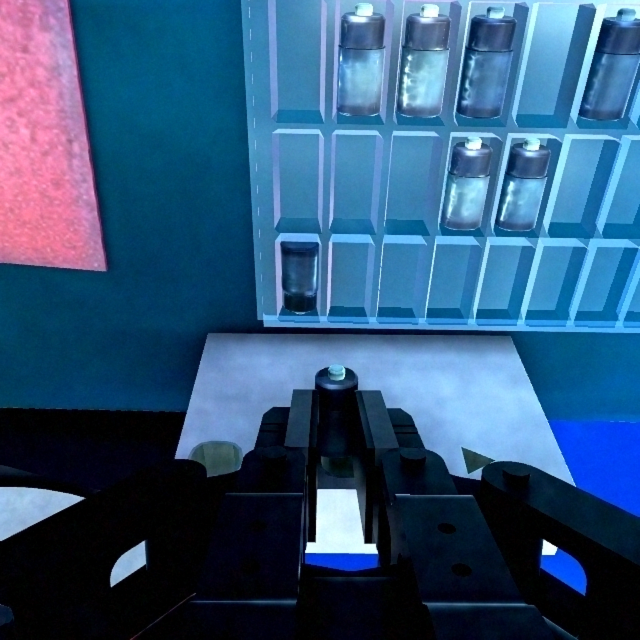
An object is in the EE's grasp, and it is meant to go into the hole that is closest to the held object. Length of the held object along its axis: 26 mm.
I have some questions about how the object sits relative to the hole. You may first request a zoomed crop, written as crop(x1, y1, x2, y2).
crop(240, 360, 430, 550)
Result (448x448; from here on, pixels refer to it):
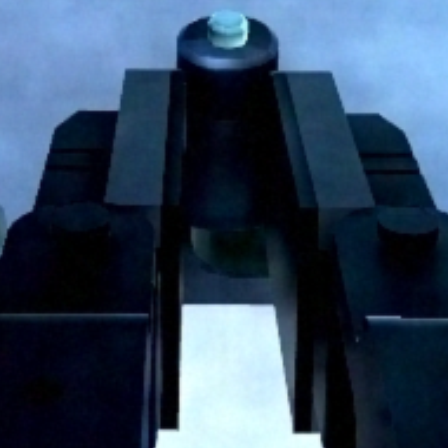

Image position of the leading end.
(223,204)

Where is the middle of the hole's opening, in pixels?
(247,233)

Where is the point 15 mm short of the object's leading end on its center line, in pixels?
(226,103)

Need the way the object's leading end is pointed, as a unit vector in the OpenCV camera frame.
[-0.01, 0.87, 0.49]

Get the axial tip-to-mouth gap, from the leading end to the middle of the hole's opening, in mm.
3.1

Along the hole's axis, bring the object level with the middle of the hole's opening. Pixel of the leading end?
(223,222)

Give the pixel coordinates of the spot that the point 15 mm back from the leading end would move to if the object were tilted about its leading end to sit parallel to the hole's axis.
(226,111)

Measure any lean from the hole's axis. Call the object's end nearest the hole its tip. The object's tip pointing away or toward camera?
toward

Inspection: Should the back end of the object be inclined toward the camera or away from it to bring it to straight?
The back end should be inclined 6° toward the camera.

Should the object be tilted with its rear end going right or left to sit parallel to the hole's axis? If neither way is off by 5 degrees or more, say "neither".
neither

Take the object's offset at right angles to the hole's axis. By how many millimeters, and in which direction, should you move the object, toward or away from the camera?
1.6 mm toward the camera

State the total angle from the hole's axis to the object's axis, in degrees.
6
